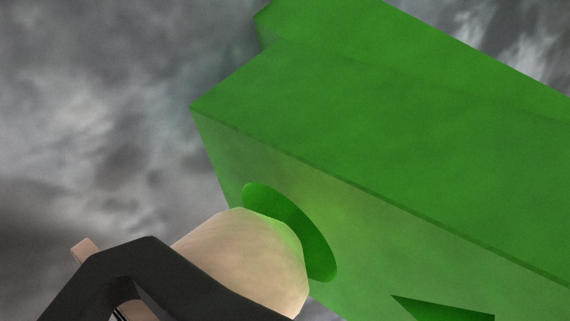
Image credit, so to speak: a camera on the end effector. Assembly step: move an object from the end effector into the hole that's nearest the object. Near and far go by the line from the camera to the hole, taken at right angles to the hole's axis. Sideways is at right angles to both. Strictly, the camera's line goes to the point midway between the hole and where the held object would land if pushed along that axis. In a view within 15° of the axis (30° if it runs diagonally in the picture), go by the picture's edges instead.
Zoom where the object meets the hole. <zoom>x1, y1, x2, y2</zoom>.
<zoom>200, 91, 430, 321</zoom>
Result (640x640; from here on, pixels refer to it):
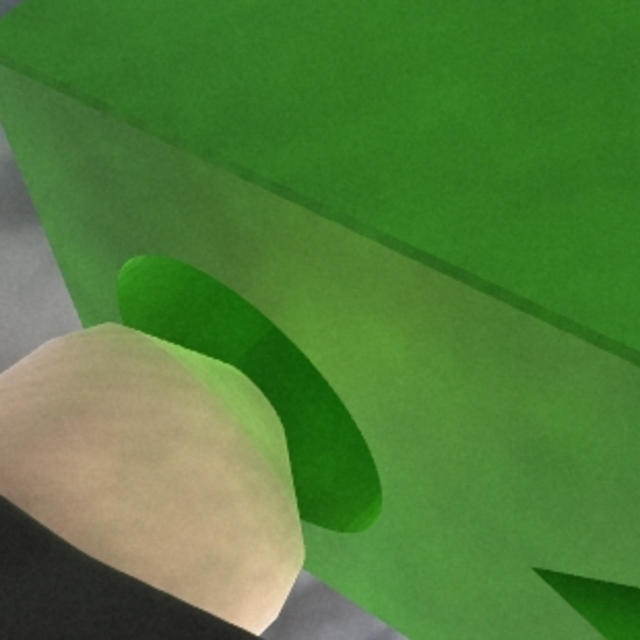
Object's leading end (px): [248, 404]
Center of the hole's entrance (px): [243, 397]
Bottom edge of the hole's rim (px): [367, 529]
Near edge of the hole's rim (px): [296, 345]
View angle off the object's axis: 71 degrees
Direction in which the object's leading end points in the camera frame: [0.73, -0.56, 0.40]
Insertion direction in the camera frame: [0.67, -0.59, 0.45]
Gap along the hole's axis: 1.6 mm
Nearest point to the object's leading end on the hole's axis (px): [231, 408]
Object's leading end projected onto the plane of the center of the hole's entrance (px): [260, 392]
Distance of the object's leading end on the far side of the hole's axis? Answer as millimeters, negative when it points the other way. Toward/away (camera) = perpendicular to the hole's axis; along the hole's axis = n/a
-3.8
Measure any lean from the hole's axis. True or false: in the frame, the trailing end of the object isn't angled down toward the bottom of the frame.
True
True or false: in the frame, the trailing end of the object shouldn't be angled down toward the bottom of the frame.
False
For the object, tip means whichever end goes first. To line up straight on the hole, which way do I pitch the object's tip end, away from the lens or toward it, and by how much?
Away from the lens, 3°
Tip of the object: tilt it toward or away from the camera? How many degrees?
Away, 3°
